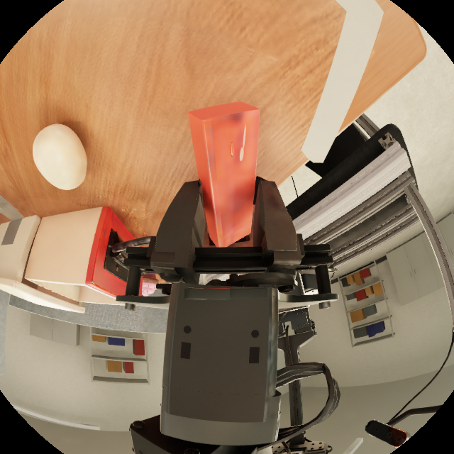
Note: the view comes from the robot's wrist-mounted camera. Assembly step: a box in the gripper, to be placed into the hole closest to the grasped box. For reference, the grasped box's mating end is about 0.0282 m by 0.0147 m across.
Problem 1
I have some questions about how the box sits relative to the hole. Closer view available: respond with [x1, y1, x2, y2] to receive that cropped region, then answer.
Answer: [130, 80, 360, 310]
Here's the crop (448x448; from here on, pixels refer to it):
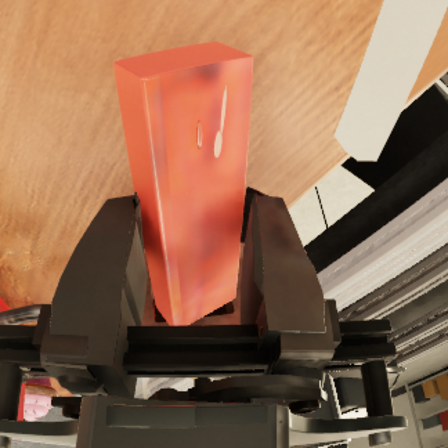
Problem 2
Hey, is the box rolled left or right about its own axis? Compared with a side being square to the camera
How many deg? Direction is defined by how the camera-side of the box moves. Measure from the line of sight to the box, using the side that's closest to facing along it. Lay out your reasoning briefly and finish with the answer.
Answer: Across its leading end, its midline runs from [164, 319] to [225, 287]
Square to the camera, that would run from [159, 302] to [232, 303]
So it's rolled about 34° right
Final answer: Right, 34 degrees
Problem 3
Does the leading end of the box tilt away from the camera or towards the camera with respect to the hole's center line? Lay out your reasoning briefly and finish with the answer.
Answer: If it were straight, the box would be seen about 28° from end-on
It's seen about 35° from end-on
Its back end leans 35 - 28 = 7° away from the camera, so its leading end points towards the camera
Final answer: Towards
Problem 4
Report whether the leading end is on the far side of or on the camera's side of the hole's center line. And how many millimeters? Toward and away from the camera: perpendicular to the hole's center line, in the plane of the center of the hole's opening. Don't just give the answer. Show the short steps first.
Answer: Leading end at [195, 302], hole at [191, 298]
Gap along the axis ≈ 1.4 mm
Pushed straight in, it lands at [195, 304]
Its miss has a component of 6.1 px towards the camera
Scale that way ≈ 2.27 px/mm
Offset = 6.1 / 2.27 = 2.7 mm
Final answer: Camera's side, 2.7 mm
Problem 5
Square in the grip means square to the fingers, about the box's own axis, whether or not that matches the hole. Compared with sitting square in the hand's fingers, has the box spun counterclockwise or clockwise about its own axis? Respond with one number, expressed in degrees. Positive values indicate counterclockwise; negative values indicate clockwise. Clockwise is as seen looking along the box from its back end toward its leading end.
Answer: 32
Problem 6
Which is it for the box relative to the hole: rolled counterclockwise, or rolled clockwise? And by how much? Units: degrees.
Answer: Counterclockwise, 25 degrees
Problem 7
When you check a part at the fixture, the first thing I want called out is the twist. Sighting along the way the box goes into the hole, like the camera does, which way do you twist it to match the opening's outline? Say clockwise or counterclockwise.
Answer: clockwise
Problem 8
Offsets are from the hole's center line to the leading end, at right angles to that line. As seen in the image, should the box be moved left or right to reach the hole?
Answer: Left
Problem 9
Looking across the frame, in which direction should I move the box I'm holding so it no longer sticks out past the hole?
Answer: To the left.
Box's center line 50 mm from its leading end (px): [196, 200]
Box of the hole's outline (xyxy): [150, 275, 235, 323]
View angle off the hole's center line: 29 degrees
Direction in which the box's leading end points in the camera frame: [0.01, 0.61, 0.80]
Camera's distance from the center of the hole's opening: 14.6 cm
